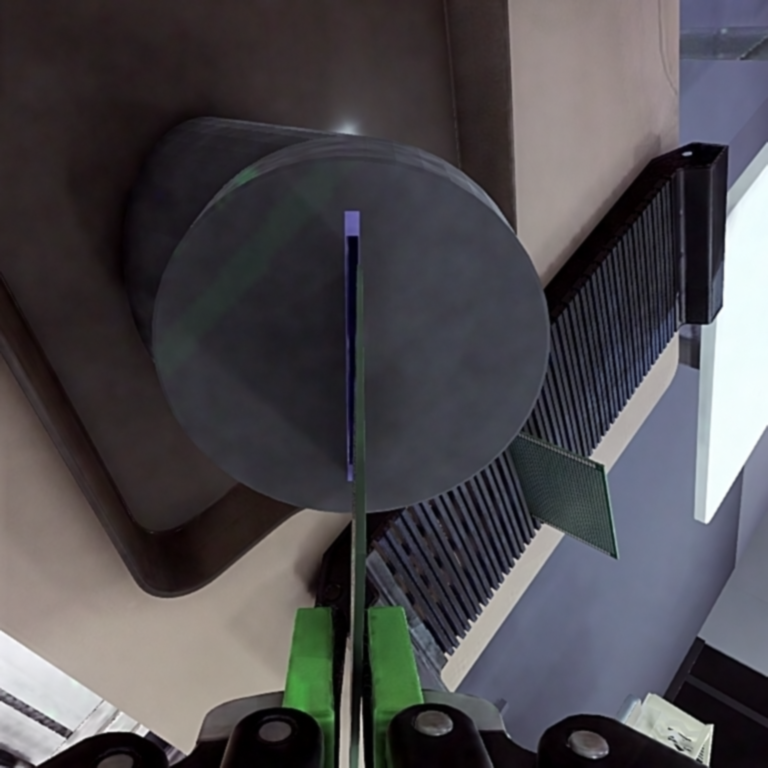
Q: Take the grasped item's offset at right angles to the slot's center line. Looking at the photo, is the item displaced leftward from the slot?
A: No
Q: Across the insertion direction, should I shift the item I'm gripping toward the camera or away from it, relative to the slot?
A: I should shift it toward the camera.
